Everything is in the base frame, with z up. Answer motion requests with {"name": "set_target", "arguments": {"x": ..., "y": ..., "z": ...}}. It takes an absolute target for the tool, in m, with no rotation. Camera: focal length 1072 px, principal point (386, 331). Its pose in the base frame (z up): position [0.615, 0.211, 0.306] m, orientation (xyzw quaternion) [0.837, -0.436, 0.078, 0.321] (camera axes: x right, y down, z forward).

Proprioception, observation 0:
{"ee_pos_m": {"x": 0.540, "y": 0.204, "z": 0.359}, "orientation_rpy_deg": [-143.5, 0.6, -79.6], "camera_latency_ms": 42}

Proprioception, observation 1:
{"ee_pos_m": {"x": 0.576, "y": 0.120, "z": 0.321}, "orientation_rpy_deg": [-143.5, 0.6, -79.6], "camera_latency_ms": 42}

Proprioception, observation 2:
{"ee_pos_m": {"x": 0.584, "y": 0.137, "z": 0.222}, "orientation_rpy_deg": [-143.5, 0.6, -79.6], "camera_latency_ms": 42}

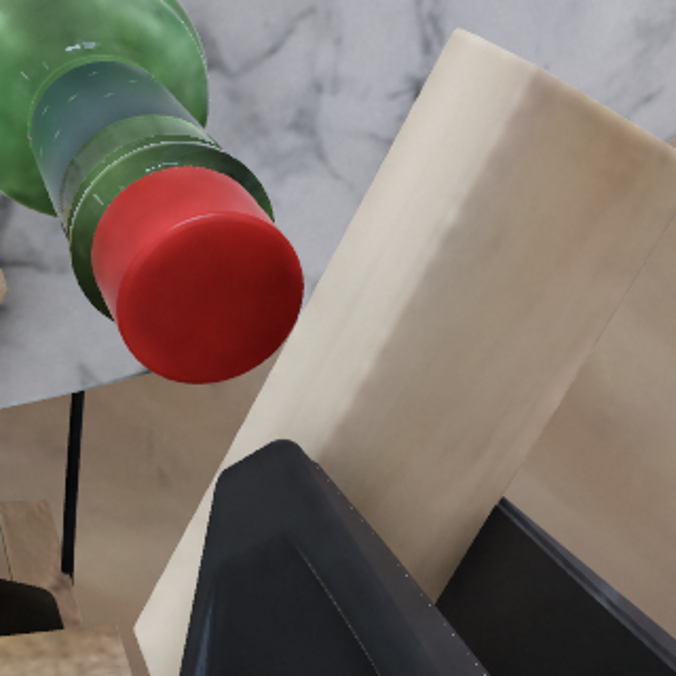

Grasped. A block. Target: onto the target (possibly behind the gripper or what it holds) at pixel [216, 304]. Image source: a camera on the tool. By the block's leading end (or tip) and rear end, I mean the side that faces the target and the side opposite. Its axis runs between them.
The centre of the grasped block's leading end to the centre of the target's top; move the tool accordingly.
{"name": "set_target", "arguments": {"x": 0.579, "y": 0.149, "z": 0.206}}
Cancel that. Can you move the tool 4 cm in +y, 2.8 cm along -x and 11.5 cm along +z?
{"name": "set_target", "arguments": {"x": 0.556, "y": 0.177, "z": 0.337}}
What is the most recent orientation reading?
[-143.5, 0.6, -79.6]
